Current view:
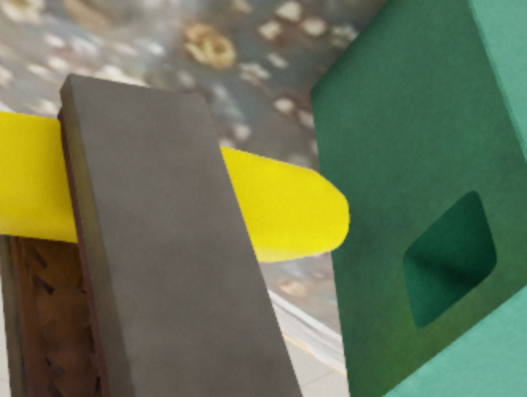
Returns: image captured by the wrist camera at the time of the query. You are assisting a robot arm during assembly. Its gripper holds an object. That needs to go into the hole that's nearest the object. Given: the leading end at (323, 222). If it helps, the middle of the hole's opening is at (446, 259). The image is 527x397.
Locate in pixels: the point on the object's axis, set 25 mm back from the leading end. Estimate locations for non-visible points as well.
(190, 202)
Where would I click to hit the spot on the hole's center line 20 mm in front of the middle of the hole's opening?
(342, 222)
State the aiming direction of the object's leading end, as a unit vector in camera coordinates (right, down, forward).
[0.87, 0.16, 0.47]
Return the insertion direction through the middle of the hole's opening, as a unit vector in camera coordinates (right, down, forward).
[0.89, 0.32, 0.32]
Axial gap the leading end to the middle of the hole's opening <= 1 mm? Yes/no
no
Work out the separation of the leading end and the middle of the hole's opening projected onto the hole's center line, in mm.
18.6
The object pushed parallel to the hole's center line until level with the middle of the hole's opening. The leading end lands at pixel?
(415, 254)
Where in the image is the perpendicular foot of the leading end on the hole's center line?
(349, 225)
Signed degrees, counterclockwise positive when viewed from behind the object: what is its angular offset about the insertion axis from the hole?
-26
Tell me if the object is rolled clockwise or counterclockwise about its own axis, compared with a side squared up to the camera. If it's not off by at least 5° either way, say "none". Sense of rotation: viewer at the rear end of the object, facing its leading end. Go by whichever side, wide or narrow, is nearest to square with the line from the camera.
counterclockwise
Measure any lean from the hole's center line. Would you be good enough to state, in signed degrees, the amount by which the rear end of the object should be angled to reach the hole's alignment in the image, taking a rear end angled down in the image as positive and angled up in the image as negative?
-9°
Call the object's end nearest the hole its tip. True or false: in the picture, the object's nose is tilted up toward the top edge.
True
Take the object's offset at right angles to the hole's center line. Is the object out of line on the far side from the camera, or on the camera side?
On the far side from the camera, 8.4 mm.
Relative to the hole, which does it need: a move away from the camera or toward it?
toward
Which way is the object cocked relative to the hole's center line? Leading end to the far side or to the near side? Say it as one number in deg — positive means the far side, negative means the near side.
10
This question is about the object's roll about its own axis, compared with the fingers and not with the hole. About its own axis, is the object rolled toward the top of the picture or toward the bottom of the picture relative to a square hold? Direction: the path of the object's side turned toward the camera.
down
